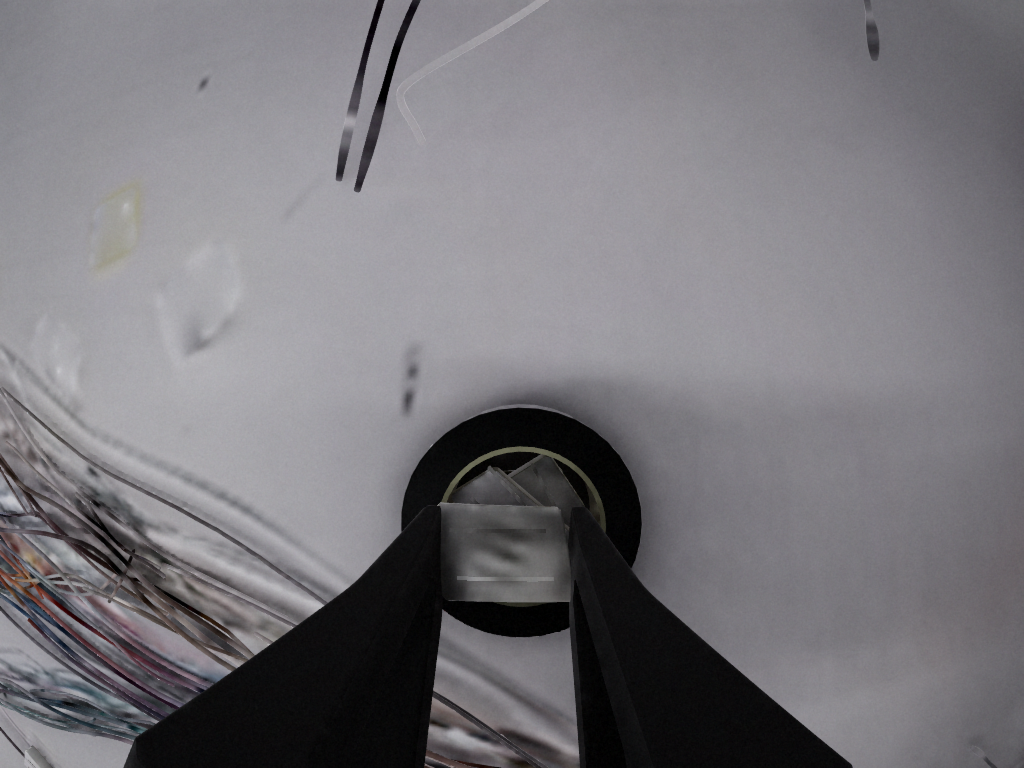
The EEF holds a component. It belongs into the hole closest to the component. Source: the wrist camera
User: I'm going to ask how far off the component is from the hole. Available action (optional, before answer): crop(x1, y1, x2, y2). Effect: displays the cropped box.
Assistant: crop(310, 360, 630, 680)
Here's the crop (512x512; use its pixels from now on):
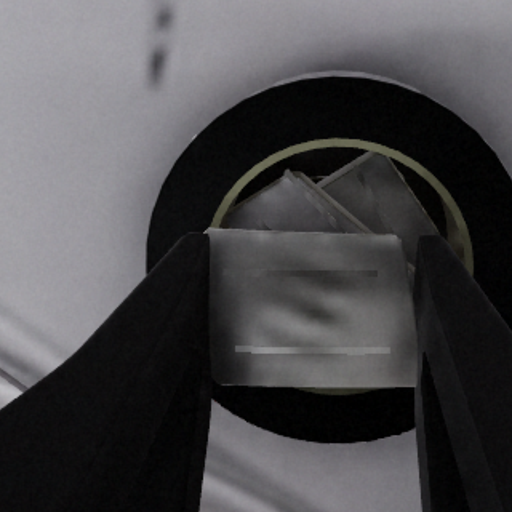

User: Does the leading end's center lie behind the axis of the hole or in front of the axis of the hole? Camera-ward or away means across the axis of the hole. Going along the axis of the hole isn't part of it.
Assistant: Behind

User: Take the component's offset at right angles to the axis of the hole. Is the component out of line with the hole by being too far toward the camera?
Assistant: No
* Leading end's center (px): [315, 304]

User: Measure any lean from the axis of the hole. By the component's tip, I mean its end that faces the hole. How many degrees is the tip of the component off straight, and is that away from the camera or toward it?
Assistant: 13.4°, away from the camera

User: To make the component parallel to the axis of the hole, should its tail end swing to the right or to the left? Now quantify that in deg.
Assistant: Right, 1.0 degrees
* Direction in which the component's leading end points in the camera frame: [0.03, 0.23, 0.97]
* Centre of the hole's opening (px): [338, 272]
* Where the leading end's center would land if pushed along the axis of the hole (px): [316, 287]
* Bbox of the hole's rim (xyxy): [213, 145, 465, 386]
